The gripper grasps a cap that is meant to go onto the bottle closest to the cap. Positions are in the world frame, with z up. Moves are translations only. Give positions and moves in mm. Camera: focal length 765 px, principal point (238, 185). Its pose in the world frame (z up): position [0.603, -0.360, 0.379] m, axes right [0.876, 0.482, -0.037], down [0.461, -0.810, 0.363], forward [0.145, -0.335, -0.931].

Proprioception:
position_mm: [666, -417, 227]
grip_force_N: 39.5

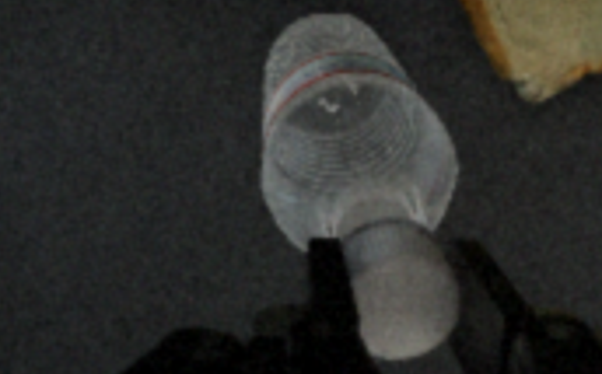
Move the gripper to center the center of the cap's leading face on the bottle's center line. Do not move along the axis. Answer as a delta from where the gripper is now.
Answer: [4, -3, 0]
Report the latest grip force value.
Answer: 39.5 N
